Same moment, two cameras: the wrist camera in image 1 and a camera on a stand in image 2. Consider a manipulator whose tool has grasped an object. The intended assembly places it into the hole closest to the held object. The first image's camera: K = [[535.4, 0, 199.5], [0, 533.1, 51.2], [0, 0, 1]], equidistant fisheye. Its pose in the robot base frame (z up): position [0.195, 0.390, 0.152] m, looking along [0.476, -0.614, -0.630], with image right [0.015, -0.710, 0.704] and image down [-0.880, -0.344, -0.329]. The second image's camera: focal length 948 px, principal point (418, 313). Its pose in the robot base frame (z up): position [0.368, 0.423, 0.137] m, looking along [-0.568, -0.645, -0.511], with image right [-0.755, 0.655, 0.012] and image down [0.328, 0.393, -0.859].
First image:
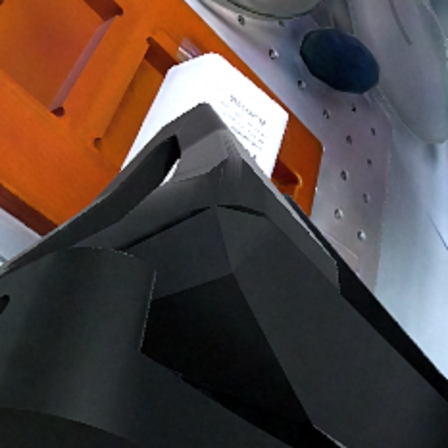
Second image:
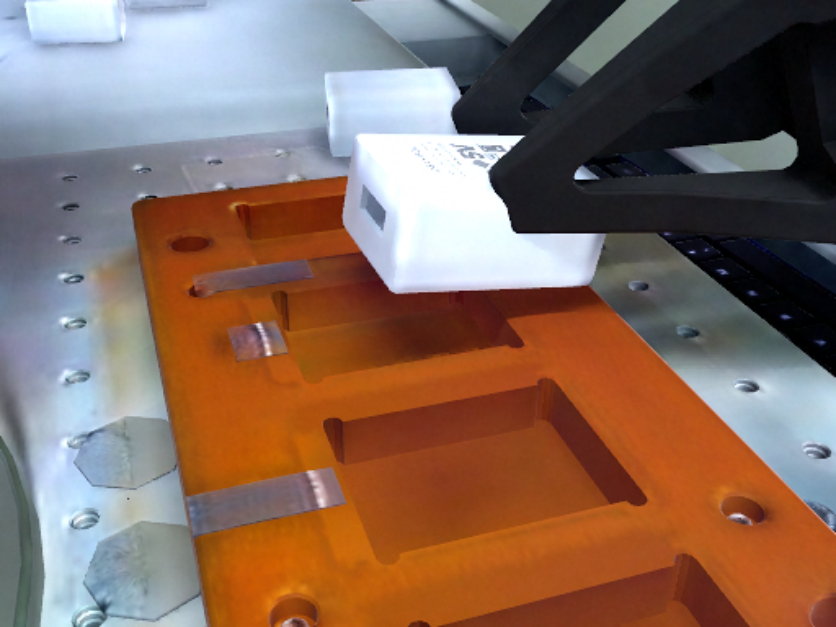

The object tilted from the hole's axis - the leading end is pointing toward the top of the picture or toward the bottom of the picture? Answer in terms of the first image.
Up
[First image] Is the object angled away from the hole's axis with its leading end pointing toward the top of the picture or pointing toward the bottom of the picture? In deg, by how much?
5 degrees up
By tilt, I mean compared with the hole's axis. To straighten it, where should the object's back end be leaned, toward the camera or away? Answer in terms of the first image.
It should be leaned away from the camera.
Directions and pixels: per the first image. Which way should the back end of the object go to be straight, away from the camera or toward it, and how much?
Away from the camera, 9 degrees.
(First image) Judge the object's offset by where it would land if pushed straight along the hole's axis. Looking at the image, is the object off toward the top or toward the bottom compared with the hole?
It's off toward the bottom of the image.
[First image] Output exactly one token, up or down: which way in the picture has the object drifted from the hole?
down
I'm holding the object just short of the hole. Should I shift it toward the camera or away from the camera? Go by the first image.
I should shift it away from the camera.
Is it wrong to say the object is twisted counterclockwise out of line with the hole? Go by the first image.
No
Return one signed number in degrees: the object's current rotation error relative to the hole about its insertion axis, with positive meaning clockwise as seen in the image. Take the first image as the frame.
-4
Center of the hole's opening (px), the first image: (165, 123)
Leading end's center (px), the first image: (178, 162)
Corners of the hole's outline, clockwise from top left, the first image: (149, 34), (222, 105), (182, 217), (91, 145)
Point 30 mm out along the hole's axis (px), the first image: (235, 97)
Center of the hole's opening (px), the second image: (392, 318)
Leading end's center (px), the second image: (461, 256)
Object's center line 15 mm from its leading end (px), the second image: (476, 193)
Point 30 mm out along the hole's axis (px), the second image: (392, 191)
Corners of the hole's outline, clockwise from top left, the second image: (268, 292), (462, 264), (528, 346), (305, 385)
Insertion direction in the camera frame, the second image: [-0.01, 0.86, 0.51]
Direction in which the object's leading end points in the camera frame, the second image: [-0.18, 0.86, 0.49]
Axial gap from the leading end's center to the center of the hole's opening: 11 mm
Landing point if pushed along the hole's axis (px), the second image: (459, 301)
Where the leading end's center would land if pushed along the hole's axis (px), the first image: (153, 169)
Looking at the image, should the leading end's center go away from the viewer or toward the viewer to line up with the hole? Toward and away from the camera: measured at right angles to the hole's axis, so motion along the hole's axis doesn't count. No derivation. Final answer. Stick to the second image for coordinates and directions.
Toward
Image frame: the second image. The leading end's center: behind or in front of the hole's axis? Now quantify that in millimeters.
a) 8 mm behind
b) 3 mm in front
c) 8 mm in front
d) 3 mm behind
a
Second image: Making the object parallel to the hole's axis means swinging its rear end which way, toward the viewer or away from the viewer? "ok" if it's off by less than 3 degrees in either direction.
ok
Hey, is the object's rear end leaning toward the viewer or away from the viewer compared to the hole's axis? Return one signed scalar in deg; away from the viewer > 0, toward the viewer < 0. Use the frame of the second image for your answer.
+1
